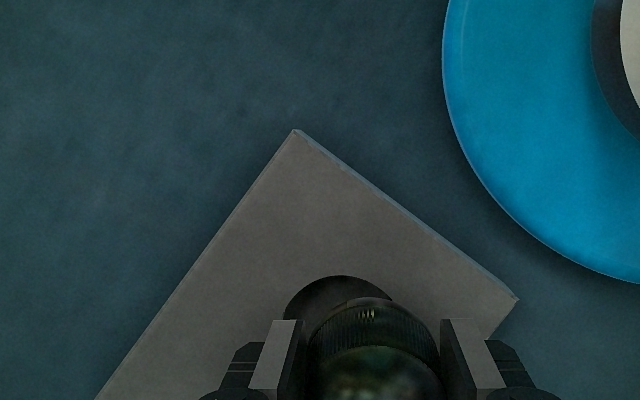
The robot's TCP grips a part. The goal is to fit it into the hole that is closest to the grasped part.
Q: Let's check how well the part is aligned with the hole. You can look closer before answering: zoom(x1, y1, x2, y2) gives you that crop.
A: zoom(220, 60, 560, 400)
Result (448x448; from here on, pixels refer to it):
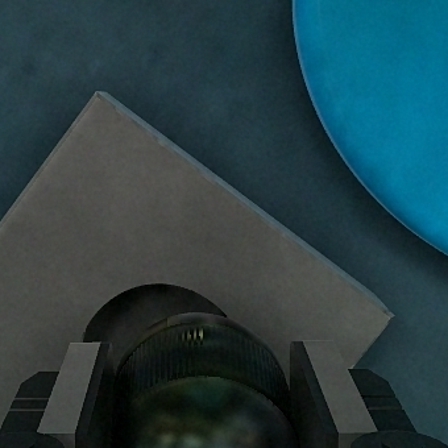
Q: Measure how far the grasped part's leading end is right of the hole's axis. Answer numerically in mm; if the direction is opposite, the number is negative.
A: 7
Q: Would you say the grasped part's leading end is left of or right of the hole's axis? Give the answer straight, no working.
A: right
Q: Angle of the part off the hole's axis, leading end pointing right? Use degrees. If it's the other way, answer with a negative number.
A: -1
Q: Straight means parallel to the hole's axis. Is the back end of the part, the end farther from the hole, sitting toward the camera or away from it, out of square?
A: Away from it
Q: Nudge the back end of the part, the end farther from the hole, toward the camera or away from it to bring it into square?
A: Toward the camera
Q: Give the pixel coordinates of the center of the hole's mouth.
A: (162, 373)
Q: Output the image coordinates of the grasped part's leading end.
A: (200, 391)
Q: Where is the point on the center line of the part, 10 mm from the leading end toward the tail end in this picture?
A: (201, 423)
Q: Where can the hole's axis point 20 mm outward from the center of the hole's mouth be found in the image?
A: (158, 410)
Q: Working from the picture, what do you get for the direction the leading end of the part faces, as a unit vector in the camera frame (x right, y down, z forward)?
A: [0.05, -0.30, 0.95]
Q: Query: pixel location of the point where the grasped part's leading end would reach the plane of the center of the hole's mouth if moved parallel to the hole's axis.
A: (200, 374)
